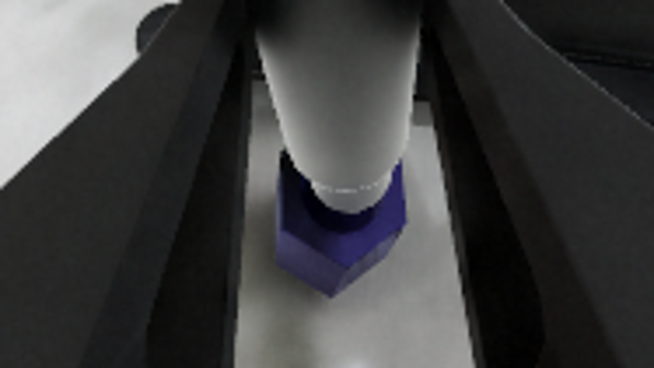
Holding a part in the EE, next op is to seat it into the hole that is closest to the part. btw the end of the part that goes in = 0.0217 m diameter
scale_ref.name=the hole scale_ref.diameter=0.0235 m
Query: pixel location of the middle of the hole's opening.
(343, 186)
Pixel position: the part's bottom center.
(350, 168)
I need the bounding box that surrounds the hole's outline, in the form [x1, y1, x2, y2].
[300, 143, 385, 233]
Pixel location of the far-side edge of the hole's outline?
(357, 144)
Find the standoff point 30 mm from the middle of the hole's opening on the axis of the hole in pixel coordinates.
(355, 149)
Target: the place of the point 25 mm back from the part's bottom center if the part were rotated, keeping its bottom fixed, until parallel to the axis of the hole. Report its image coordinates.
(362, 134)
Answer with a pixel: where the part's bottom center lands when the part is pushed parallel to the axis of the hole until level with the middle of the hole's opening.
(344, 186)
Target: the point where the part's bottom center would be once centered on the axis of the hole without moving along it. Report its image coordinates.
(349, 167)
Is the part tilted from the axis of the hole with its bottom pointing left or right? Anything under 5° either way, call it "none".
Right
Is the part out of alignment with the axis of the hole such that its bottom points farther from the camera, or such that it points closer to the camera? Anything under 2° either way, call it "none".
Farther
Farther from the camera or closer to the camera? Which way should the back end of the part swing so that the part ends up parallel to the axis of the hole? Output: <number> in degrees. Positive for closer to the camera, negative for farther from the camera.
-3.9
